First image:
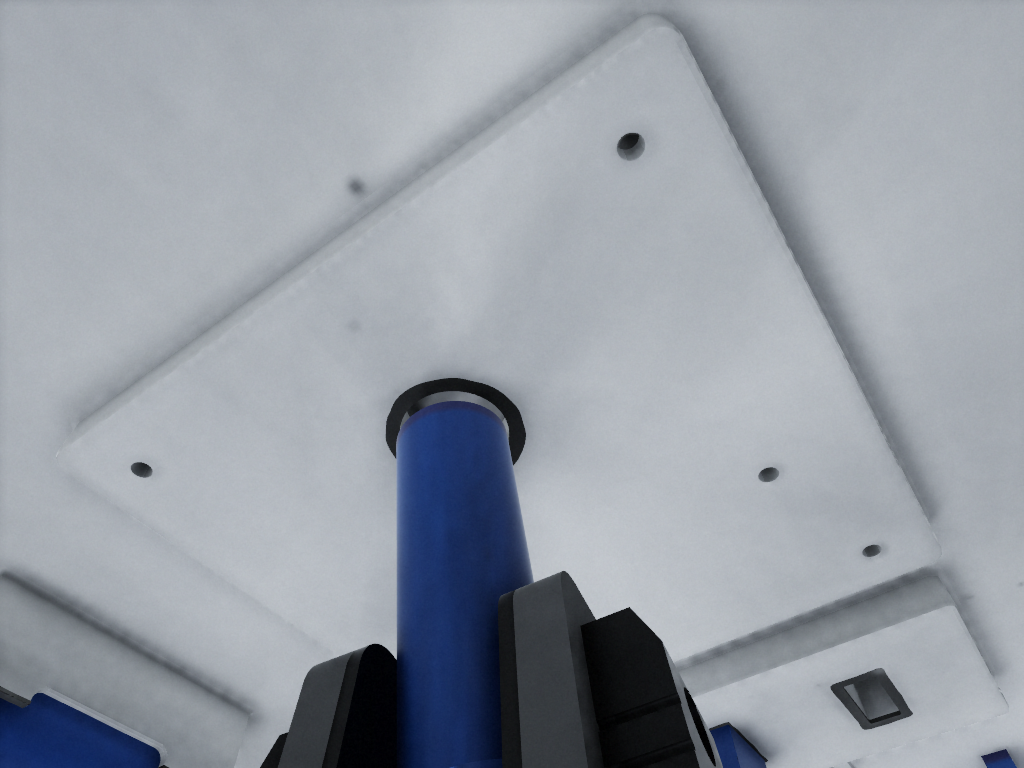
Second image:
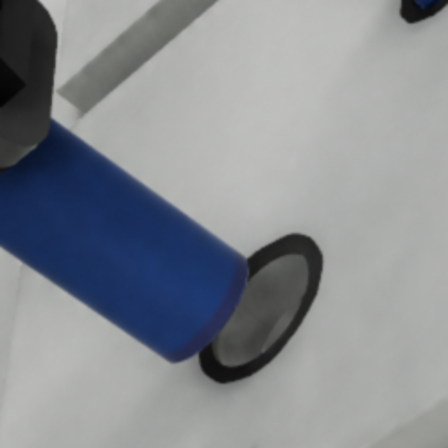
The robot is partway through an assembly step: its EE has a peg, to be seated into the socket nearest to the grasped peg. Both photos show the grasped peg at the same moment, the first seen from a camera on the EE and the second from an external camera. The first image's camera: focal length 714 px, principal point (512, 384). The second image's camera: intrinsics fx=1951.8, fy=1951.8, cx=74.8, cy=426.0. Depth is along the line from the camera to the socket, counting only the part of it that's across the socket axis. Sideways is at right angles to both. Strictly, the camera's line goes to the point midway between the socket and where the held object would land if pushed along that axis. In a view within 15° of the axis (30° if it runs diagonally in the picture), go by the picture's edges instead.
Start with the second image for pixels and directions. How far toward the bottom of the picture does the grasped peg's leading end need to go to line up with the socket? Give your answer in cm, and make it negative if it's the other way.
-0.40
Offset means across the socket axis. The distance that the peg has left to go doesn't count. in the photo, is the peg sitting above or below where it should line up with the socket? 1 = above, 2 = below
2
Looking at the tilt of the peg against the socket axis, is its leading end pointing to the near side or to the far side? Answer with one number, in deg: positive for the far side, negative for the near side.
-7
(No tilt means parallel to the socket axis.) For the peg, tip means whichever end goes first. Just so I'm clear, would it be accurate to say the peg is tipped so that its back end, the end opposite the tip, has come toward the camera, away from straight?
No
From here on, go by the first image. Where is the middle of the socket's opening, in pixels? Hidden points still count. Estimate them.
(454, 434)
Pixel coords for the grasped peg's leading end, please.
(452, 441)
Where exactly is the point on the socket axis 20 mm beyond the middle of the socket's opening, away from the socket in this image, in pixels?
(447, 531)
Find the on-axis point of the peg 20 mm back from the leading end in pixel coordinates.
(462, 550)
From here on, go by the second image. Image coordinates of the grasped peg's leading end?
(208, 310)
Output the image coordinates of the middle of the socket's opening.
(259, 307)
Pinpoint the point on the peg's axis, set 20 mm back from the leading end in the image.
(82, 221)
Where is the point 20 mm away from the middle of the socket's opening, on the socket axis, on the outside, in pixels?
(143, 223)
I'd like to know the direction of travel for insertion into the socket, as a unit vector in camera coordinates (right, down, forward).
[0.75, 0.49, 0.45]
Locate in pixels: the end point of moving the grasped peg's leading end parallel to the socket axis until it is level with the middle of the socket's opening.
(244, 336)
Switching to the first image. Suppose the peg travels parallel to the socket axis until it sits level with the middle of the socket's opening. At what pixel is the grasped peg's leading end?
(454, 413)
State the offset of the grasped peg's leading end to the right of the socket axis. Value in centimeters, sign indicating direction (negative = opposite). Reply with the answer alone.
-0.03
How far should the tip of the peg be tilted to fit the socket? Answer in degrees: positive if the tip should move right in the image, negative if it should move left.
+7°
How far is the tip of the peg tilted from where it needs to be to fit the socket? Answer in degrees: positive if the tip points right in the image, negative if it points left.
-7°
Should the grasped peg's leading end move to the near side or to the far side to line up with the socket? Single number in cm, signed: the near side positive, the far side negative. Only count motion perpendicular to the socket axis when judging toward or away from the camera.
-0.42
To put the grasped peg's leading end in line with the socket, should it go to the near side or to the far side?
far side
